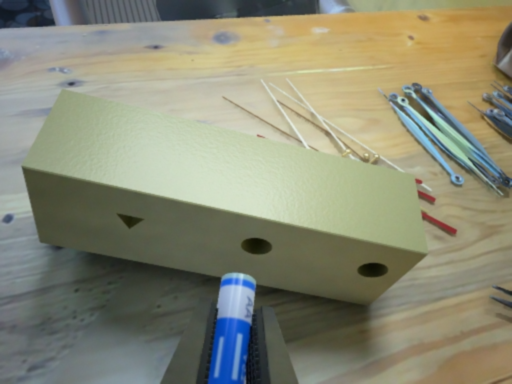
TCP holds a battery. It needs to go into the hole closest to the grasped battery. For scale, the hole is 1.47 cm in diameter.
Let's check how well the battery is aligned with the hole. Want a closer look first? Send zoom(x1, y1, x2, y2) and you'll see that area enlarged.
zoom(120, 94, 410, 384)
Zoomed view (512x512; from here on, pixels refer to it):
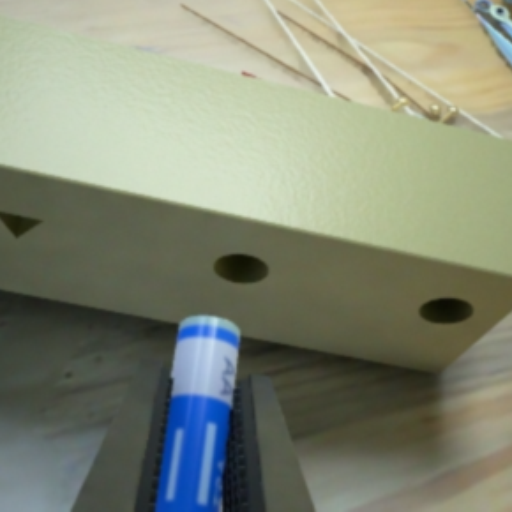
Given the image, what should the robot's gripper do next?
Swing the battery's back end 4 degrees nearer to the camera, pivoting on its leading end. Move the battery 0.6 cm to the right and 1.6 cm further from the camera. Then push it straight in.
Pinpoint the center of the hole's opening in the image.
(241, 269)
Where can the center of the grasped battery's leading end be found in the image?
(210, 327)
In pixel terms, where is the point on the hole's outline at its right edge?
(268, 271)
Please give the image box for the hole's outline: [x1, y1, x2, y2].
[213, 253, 268, 283]
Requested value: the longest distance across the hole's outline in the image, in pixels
56 px
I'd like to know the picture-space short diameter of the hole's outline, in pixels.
29 px
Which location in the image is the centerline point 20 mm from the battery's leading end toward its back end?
(198, 414)
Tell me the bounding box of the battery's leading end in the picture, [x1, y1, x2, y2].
[179, 314, 240, 339]
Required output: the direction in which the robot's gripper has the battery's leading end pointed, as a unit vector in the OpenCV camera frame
[0.11, -0.82, 0.56]
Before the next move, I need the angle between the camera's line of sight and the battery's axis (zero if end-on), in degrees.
67 degrees
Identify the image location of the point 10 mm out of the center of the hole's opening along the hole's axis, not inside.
(238, 302)
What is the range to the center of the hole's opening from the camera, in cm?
21.2 cm
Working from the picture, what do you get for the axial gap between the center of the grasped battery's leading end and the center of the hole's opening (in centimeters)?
2.6 cm
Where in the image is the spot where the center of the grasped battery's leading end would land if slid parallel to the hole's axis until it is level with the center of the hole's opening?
(220, 232)
